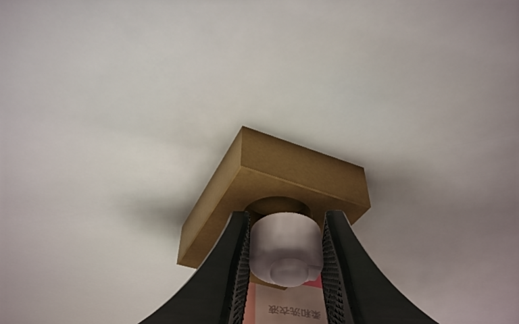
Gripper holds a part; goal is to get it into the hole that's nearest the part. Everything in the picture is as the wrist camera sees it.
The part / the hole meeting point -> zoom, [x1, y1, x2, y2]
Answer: [220, 130, 370, 280]
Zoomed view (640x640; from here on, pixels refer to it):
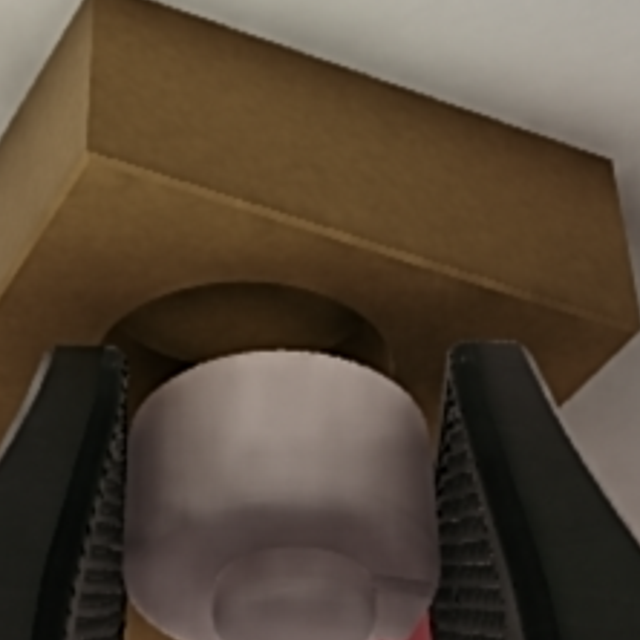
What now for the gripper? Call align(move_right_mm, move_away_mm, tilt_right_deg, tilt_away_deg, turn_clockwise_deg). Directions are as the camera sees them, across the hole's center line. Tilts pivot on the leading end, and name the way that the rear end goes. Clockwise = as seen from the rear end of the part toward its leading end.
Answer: align(-3.0, 4.5, 0, 0, 0)
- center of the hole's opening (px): [241, 377]
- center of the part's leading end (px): [277, 436]
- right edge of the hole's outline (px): [394, 374]
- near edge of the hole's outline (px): [238, 281]
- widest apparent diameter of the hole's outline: 303 px
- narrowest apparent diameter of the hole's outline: 181 px
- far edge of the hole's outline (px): [244, 463]
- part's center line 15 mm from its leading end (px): [281, 592]
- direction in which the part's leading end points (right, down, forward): [0.02, -0.73, 0.69]
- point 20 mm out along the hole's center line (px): [245, 573]
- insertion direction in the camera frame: [0.01, -0.73, 0.68]
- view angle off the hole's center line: 53°
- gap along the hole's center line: 9.5 mm
